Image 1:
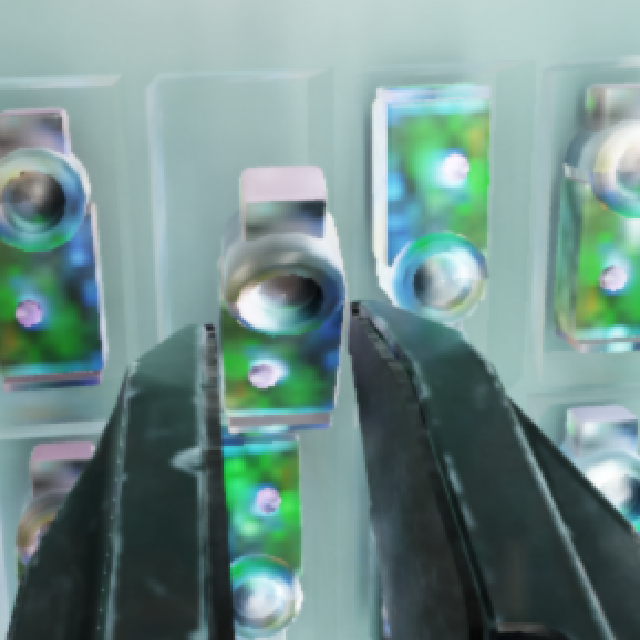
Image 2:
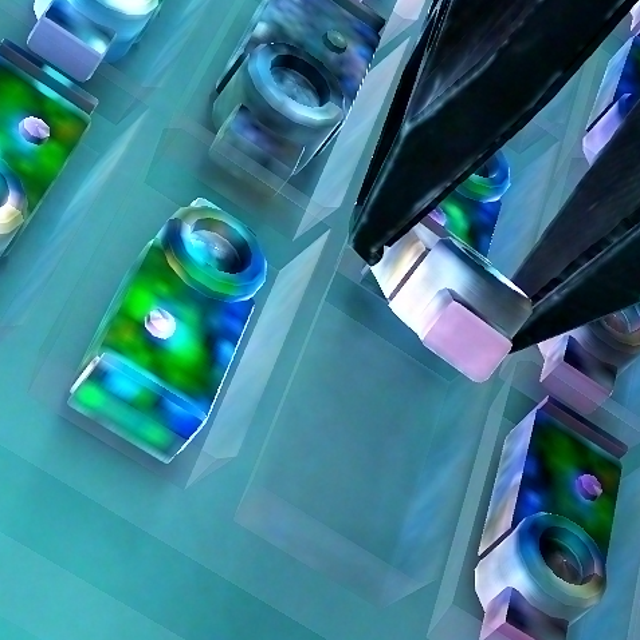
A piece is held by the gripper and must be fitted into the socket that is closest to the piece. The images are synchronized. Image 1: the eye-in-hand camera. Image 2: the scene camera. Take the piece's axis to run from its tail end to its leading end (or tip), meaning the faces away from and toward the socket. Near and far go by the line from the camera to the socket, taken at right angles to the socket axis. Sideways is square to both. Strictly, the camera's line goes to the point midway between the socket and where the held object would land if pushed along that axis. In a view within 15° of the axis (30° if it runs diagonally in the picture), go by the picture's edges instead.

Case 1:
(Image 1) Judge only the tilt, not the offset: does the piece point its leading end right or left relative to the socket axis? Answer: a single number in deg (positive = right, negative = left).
+2

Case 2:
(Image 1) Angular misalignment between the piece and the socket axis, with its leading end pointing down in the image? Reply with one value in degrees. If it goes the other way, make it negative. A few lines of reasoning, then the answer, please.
Leading end at (277, 281)
10 mm back along its center line: (285, 352)
If it were straight, that would be at (291, 306)
The difference has a component of 49.7 px down in the image
At about 9.58 px/mm, that's 49.7 / 9.58 = 5.2 mm
Its tail end leans asin(5.2 / 10) = 31° that way, so its leading end points up in the image
=> -31

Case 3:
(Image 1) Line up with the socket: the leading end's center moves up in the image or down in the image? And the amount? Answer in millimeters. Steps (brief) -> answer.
Leading end at (277, 281), socket at (244, 244)
Gap along the axis ≈ 10.4 mm
Pushed straight in, it lands at (265, 259)
Its miss has a component of 15.8 px down in the image
Scale that way ≈ 8.2 px/mm
Offset = 15.8 / 8.2 = 1.9 mm
=> Up, 1.9 mm
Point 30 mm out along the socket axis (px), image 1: (280, 316)
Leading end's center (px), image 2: (426, 324)
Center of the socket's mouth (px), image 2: (388, 405)
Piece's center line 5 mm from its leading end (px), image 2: (456, 286)
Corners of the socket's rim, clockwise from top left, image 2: (348, 238), (503, 341), (432, 592), (251, 480)
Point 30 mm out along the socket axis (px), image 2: (553, 232)
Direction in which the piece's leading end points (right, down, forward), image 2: [-0.61, 0.78, 0.16]
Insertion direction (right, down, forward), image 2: [-0.55, 0.54, 0.64]
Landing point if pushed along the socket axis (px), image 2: (373, 381)

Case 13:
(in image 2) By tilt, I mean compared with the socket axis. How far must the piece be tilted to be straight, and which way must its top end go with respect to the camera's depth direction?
31 degrees, top end toward the camera

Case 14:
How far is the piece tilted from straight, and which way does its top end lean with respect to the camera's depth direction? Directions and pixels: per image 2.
31 degrees, top end away from the camera
